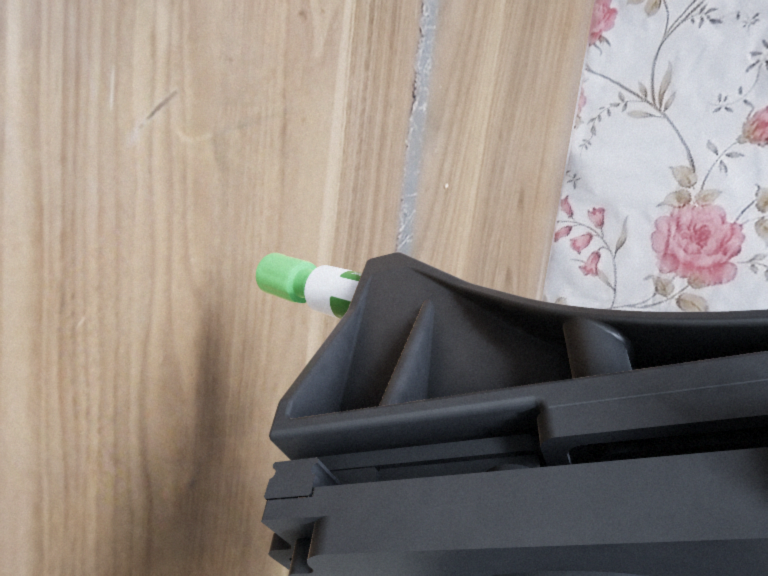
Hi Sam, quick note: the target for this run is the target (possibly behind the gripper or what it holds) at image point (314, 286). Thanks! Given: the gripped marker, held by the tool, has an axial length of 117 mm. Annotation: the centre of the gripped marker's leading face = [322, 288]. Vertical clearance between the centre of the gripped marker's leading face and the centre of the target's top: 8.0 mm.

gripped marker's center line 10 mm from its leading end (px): [340, 293]
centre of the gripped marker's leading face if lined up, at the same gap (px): [328, 290]
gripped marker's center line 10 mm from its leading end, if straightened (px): [340, 293]
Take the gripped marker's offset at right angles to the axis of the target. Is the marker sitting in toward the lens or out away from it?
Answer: in
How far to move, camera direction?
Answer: 3.2 mm away from the camera.
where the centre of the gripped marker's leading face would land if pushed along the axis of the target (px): [308, 284]
